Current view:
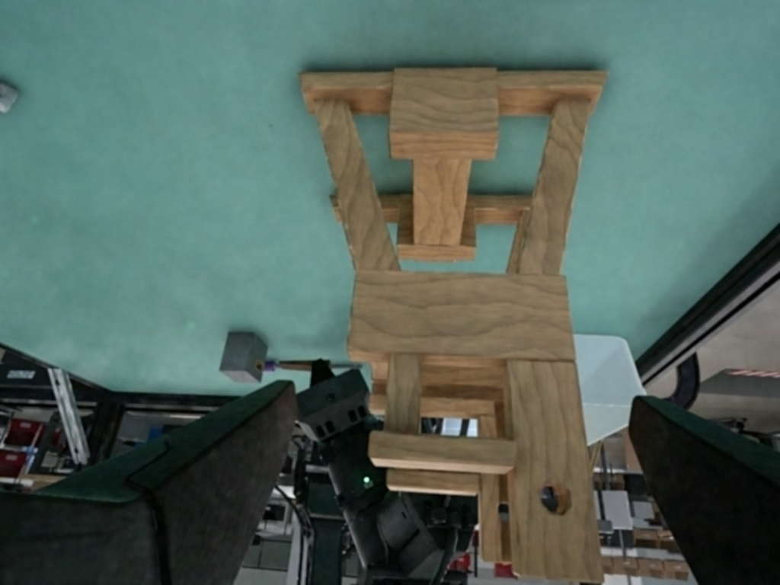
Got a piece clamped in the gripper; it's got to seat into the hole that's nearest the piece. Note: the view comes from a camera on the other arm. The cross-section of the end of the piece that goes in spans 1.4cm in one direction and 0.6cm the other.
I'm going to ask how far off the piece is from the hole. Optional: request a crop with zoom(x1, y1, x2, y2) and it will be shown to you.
zoom(240, 320, 340, 420)
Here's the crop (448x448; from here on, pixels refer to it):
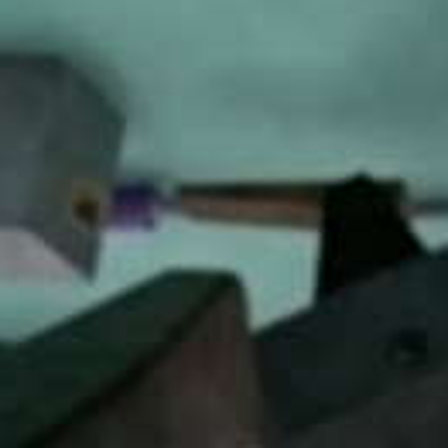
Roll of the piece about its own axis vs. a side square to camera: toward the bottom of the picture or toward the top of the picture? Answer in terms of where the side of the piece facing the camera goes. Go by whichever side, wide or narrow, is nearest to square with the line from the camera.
Up
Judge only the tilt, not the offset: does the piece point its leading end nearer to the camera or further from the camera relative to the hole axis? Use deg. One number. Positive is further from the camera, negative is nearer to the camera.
-1
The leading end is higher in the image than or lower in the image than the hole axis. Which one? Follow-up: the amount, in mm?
Higher, 1.7 mm
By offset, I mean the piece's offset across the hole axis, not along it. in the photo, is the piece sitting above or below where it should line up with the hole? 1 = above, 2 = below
1
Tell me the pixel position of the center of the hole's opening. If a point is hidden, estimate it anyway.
(87, 207)
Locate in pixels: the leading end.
(182, 202)
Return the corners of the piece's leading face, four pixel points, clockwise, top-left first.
(175, 181), (192, 209), (189, 223), (172, 195)
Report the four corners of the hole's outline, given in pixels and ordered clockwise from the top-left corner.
(78, 180), (102, 202), (96, 234), (71, 212)
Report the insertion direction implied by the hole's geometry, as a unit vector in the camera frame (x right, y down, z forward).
[-0.99, 0.00, 0.13]
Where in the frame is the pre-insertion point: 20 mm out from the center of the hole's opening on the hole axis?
(169, 209)
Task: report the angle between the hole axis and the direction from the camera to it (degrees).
67°
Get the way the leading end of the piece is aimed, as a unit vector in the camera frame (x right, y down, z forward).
[-0.99, -0.01, 0.12]
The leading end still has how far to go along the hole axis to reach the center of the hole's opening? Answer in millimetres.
22.0 mm
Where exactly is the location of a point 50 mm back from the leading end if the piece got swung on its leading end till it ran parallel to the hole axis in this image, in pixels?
(389, 208)
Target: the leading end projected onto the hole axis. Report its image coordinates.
(177, 210)
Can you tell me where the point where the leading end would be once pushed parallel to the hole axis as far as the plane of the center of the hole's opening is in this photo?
(93, 200)
